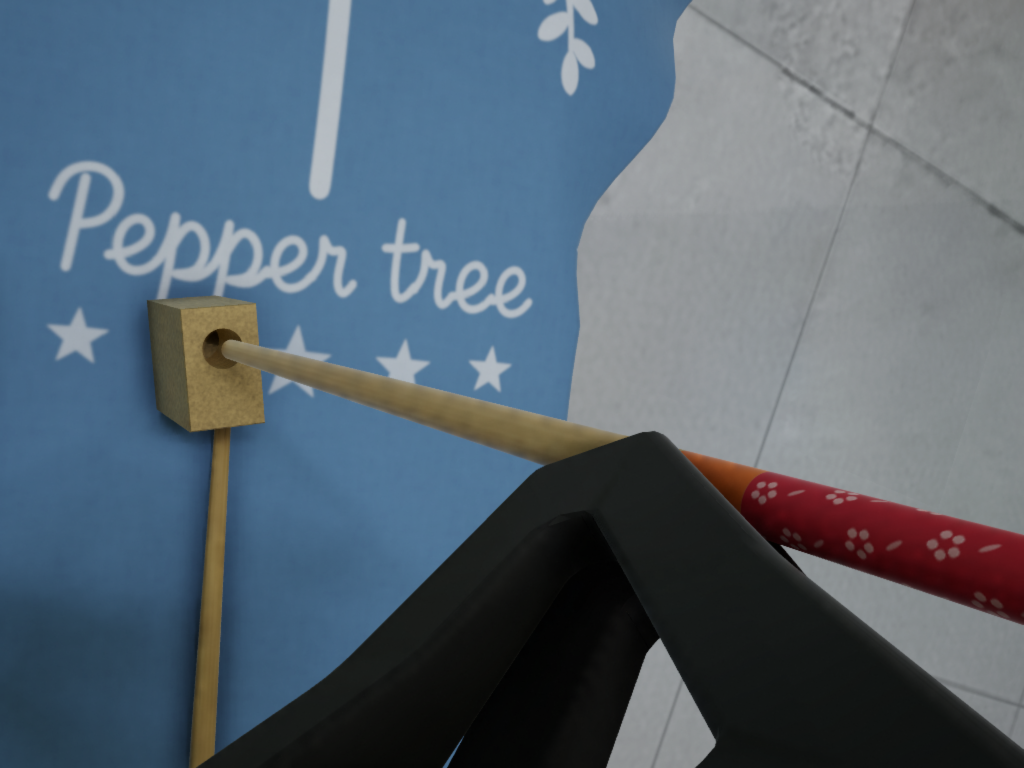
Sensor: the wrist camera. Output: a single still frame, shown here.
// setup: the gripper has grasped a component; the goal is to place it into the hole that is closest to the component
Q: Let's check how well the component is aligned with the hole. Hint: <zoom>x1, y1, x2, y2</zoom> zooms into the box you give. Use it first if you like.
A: <zoom>150, 270, 280, 400</zoom>
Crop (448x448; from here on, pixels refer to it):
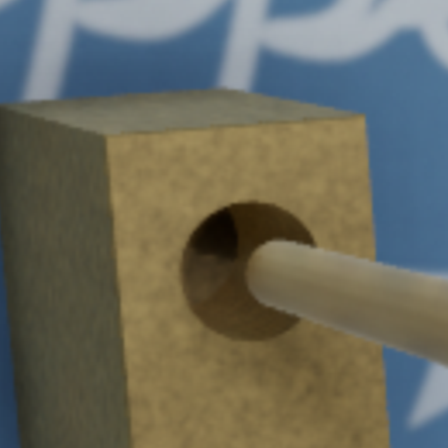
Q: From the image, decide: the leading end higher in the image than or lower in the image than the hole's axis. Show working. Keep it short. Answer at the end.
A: Leading end at [276, 273], hole at [251, 271]
Gap along the axis ≈ 13.2 mm
Pushed straight in, it lands at [225, 255]
Its miss has a component of 17.7 px up in the image
Scale that way ≈ 15.29 px/mm
Offset = 17.7 / 15.29 = 1.2 mm
Answer: Higher
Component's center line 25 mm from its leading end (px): [406, 310]
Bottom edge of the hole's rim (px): [253, 341]
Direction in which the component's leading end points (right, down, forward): [-0.51, -0.11, 0.85]
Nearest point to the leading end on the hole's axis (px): [304, 290]
